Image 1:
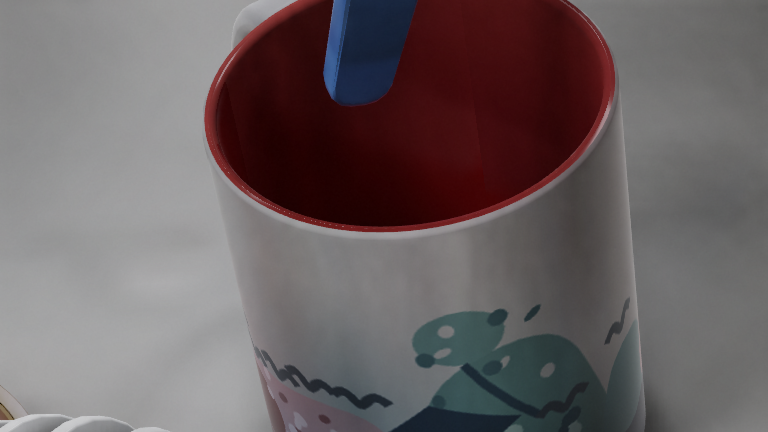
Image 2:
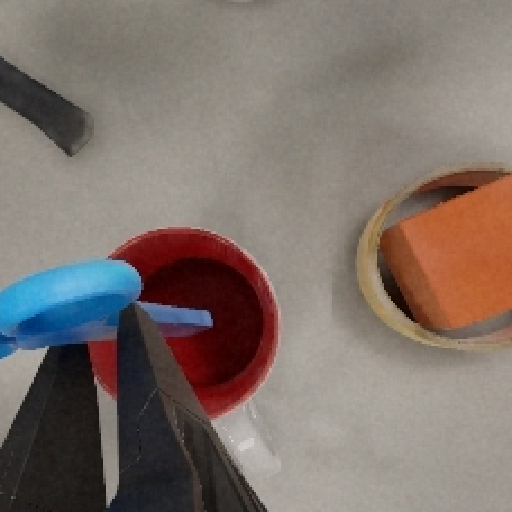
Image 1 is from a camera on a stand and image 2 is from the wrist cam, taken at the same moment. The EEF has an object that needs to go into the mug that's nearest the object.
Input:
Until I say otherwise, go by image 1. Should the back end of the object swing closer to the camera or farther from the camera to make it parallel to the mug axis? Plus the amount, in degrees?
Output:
Farther, 3°

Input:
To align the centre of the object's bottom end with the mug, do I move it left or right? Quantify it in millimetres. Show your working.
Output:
Leading end at (353, 98), mug at (408, 92)
Gap along the axis ≈ 0.7 mm
Pushed straight in, it lands at (353, 101)
Its miss has a component of 55.4 px left
Scale that way ≈ 5.1 px/mm
Offset = 55.4 / 5.1 = 10.9 mm
=> Right, 10.9 mm
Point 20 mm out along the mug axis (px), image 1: (395, 11)
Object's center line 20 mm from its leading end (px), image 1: (370, 19)
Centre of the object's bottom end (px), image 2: (201, 323)
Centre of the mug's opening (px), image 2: (174, 325)
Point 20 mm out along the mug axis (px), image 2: (166, 326)
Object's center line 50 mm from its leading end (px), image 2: (140, 322)
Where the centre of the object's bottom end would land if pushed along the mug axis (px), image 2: (201, 323)
